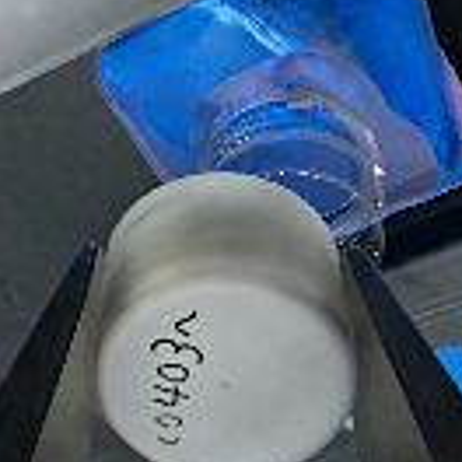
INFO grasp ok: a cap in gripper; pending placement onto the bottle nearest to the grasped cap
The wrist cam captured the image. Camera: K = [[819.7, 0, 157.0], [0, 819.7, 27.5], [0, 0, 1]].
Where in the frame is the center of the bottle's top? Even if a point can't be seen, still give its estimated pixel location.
(288, 249)
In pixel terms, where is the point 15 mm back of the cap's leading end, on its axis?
(223, 334)
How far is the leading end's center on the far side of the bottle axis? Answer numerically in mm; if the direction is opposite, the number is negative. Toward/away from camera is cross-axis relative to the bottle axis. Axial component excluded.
0
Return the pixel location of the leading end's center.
(221, 273)
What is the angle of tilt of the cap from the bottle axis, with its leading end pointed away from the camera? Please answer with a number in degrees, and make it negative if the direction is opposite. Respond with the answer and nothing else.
1.7
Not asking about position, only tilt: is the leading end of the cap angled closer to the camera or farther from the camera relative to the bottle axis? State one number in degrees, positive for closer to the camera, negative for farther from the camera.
-1.7
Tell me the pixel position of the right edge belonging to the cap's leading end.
(339, 273)
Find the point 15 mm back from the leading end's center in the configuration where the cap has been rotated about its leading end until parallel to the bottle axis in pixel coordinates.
(217, 336)
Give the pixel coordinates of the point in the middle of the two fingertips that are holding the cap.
(213, 255)
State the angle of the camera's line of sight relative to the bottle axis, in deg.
37.2
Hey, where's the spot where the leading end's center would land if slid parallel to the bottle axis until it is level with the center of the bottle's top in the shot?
(222, 248)
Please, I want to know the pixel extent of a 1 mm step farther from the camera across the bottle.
4.6
